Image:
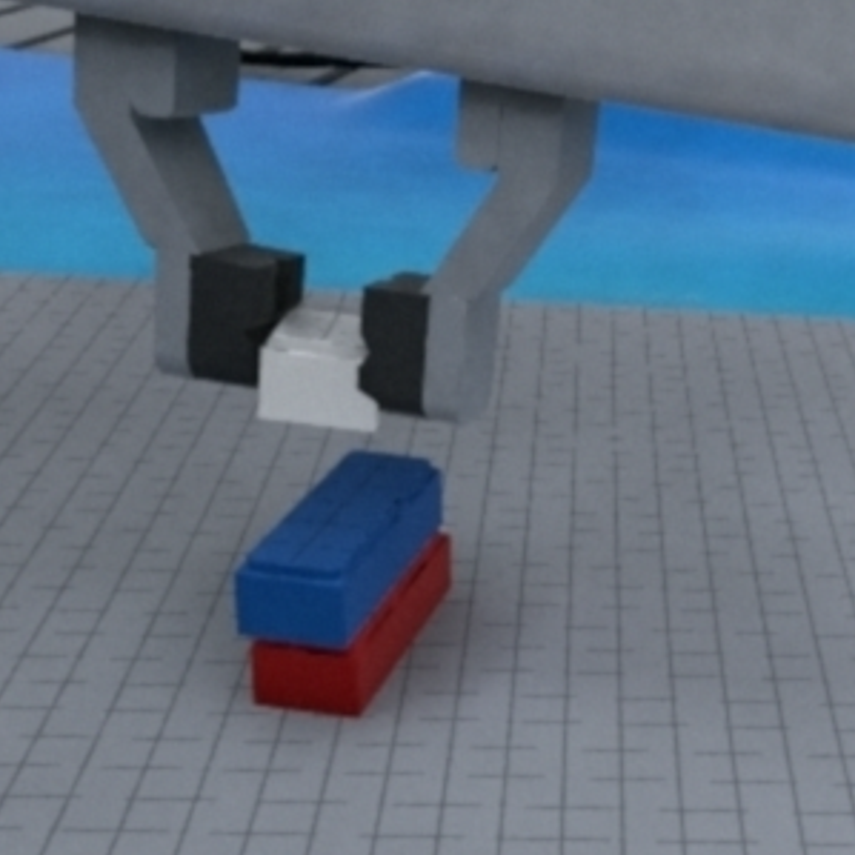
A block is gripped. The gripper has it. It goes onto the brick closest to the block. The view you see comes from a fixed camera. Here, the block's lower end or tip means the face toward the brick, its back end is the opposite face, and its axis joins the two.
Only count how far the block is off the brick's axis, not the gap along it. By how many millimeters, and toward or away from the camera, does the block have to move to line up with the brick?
3 mm away from the camera.
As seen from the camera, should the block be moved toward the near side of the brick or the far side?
far
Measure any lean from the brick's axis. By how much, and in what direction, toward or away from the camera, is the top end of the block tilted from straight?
6.1° away from the camera
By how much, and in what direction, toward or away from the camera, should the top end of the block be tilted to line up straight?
6.1° toward the camera
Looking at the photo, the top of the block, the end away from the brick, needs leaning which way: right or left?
left
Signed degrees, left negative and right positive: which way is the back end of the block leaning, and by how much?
+5.5°
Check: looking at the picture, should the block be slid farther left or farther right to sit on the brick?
Farther right
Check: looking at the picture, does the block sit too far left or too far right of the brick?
Too far left
